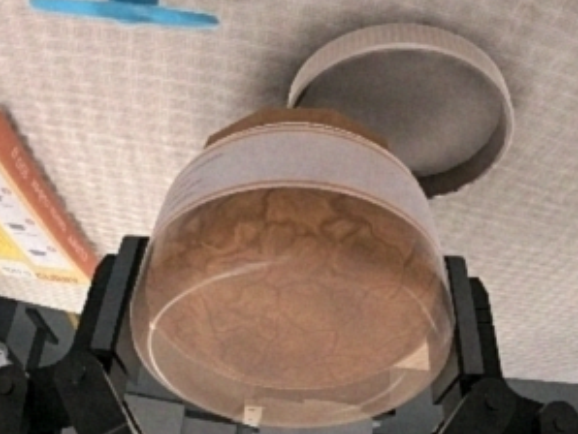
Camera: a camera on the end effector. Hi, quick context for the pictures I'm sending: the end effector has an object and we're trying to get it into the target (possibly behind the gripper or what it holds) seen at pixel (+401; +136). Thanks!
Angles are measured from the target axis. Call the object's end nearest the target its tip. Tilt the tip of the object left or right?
Right
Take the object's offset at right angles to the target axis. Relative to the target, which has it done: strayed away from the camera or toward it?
away
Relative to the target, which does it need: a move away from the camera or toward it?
toward
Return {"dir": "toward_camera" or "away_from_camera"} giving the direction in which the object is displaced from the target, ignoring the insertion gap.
{"dir": "away_from_camera"}
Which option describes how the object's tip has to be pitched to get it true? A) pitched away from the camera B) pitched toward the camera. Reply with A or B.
B
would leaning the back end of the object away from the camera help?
yes
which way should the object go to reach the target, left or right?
right
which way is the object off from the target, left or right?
left
